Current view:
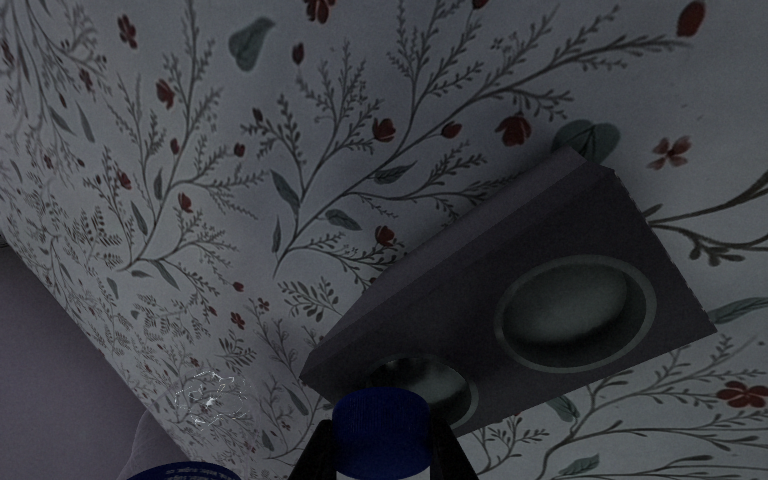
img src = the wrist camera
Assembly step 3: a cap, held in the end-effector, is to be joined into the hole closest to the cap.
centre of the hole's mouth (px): [417, 396]
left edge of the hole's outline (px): [365, 390]
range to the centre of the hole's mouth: 10.9 cm
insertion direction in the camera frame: [0.11, -0.42, 0.90]
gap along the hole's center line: 7.1 mm
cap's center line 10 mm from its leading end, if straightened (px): [376, 449]
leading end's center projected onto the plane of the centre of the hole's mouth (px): [384, 393]

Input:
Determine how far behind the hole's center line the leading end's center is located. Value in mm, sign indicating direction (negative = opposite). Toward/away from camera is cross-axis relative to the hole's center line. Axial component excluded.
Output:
0.5

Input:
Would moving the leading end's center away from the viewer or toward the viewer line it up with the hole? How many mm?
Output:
toward, 0.5 mm

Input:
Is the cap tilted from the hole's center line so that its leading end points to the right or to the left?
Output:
left

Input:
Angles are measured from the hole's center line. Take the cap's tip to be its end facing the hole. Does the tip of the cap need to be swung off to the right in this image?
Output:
Yes.

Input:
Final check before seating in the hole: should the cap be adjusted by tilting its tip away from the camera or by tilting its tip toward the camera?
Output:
It should be adjusted by tilting its tip 7° away from the camera.

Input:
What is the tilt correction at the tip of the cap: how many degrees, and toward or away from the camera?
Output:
7° away from the camera
